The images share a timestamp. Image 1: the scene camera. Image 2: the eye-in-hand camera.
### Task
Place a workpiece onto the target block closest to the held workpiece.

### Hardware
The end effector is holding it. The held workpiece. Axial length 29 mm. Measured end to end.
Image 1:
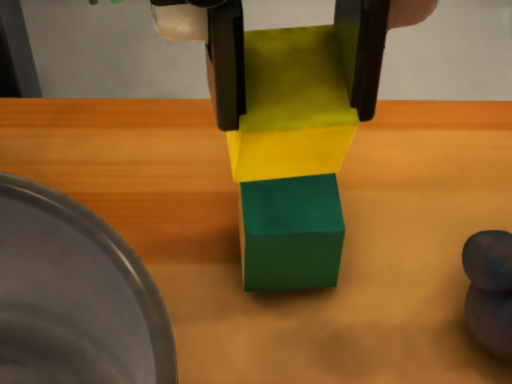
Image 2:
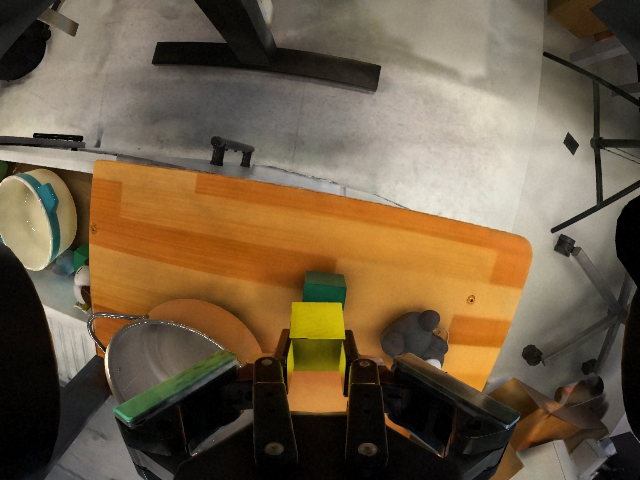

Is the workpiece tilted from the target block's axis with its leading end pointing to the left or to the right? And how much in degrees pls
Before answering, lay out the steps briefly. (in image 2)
Leading end at (316, 319)
20 mm back along its center line: (316, 343)
If it were straight, that would be at (315, 335)
The difference has a component of 0.7 px to the right
At about 1.8 px/mm, that's 0.7 / 1.8 = 0.4 mm
Its rear end leans asin(0.4 / 20) = 1° that way, so its leading end points to the left
So: 1° left
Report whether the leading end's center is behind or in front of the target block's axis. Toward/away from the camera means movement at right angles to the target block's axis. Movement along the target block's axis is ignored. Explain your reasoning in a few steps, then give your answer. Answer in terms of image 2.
Image 2: leading end at (316, 319), target block at (323, 305)
Image 1: leading end at (278, 131), target block at (290, 194)
Let g be the gap along the axis, d the offset away from image 2's camera, and s the offset to the right in image 2
s ≈ -4.4 mm
In image 2 it looks 8.8 mm out along the axis: 0.4 g + 0.92 d + 0.02 s = 8.8
In image 1 it looks 17.1 mm out along the axis: 0.65 g - 0.73 d + 0.2 s = 17.1
Solving: g = 25.9 mm, d = -1.6 mm
So: In front
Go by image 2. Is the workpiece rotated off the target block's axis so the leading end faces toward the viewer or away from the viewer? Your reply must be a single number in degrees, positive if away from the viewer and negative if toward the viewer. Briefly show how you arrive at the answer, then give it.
If it were straight, the workpiece would be seen about 26° from end-on
It's seen about 44° from end-on
Its rear end leans 44 - 26 = 18° away from the viewer, so its leading end points toward the viewer
So: -18
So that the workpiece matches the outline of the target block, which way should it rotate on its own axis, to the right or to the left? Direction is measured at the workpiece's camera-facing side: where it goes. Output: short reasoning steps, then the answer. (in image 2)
Across its leading end, its midline runs from (292, 319) to (340, 319)
Matched to the target block, that would run from (292, 317) to (339, 321)
So it's rolled about 5° to the left
So: Right
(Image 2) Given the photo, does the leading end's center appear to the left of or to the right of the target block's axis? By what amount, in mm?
4.4 mm left
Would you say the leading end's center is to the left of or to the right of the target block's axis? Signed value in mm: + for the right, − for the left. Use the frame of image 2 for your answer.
-4.4
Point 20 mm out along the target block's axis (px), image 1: (293, 148)
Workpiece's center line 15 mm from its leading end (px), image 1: (284, 104)
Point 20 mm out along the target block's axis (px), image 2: (323, 317)
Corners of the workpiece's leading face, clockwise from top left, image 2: (291, 301), (341, 302), (338, 335), (293, 335)
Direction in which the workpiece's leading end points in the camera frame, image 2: [-0.02, -0.49, 0.87]
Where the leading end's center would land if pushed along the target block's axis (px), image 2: (316, 303)
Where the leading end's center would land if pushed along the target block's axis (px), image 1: (275, 192)
